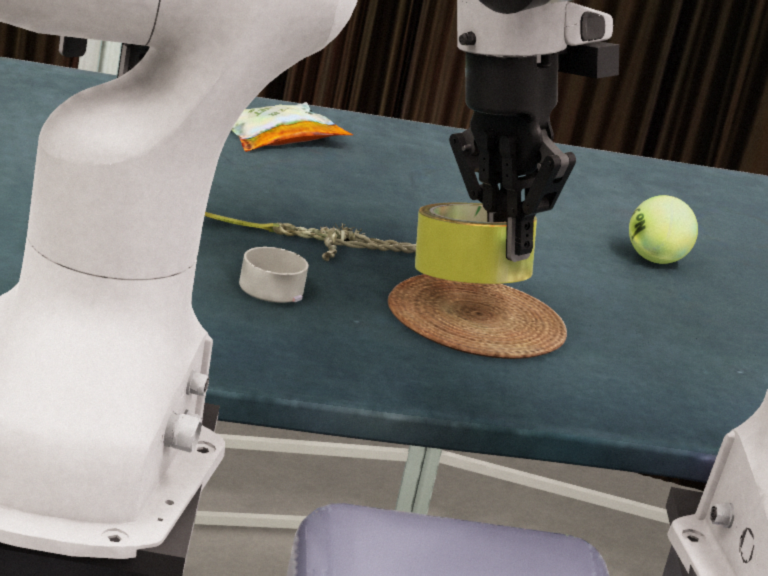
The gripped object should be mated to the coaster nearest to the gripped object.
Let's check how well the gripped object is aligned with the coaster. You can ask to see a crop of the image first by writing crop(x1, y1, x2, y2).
crop(330, 130, 690, 490)
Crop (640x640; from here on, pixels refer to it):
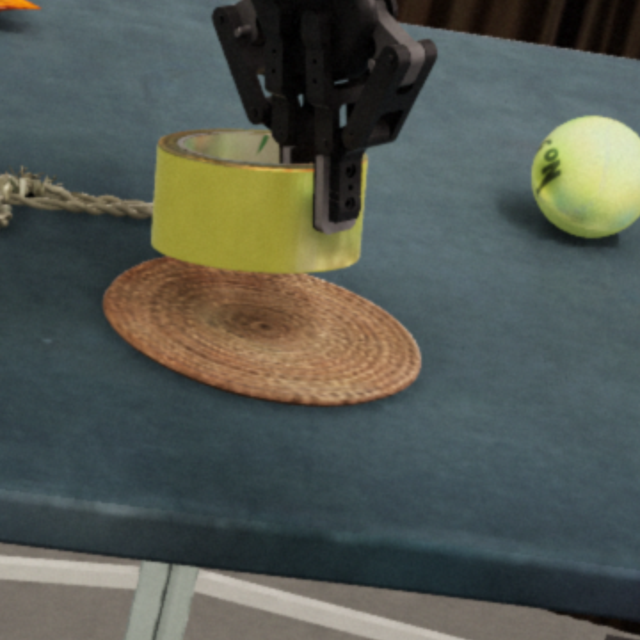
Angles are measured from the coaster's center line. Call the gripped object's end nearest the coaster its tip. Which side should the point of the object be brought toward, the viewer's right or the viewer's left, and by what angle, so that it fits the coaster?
The viewer's left, 9°
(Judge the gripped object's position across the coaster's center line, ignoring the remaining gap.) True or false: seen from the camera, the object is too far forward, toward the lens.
False
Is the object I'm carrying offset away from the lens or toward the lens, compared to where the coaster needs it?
It's offset away from the lens.
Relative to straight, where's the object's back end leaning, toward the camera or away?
It's leaning away from the camera.
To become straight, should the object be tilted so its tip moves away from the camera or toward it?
It should be tilted so its tip moves away from the camera.
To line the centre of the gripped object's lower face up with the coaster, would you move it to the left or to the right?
Right
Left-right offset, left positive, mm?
11 mm
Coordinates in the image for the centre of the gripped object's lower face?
x=255, y=250
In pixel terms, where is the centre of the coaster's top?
x=262, y=323
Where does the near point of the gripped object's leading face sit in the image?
x=246, y=272
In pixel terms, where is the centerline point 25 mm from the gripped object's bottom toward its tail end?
x=258, y=199
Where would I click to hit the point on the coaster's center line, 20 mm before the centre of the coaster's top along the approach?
x=271, y=286
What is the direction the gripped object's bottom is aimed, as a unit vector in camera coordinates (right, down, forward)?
[-0.06, 0.97, 0.22]
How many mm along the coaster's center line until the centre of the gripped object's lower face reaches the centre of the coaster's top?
30 mm
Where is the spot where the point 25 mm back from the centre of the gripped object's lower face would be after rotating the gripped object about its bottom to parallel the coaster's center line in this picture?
x=266, y=202
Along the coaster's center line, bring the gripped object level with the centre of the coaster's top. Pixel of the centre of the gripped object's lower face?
x=242, y=305
